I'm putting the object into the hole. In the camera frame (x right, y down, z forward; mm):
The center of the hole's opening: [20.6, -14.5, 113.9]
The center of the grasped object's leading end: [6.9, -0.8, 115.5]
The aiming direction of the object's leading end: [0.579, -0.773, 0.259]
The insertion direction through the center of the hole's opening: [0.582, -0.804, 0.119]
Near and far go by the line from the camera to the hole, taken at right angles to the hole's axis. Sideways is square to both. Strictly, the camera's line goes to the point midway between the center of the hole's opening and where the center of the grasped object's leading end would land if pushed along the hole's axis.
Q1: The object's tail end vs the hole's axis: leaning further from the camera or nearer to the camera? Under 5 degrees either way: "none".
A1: Nearer
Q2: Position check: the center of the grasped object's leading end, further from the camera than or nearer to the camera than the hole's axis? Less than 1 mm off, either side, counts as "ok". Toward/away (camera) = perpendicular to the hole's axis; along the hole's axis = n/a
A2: Further
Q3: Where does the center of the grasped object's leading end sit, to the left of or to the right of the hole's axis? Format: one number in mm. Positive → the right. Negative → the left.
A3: -3.2
